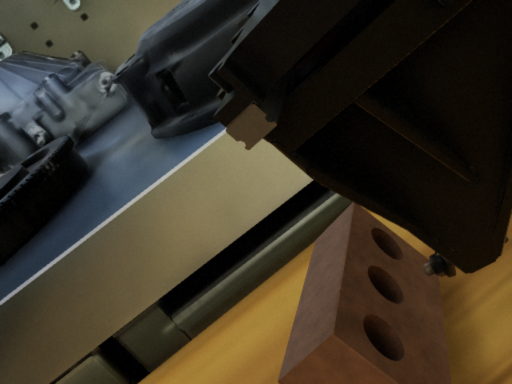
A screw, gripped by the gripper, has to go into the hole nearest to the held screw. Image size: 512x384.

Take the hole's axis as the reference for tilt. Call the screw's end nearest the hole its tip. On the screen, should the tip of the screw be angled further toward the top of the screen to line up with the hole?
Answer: No
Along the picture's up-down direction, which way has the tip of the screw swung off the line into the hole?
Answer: Upward
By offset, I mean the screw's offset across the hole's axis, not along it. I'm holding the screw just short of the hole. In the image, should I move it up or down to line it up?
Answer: up
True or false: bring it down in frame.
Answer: False
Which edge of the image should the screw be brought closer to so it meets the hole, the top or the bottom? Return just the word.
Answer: top
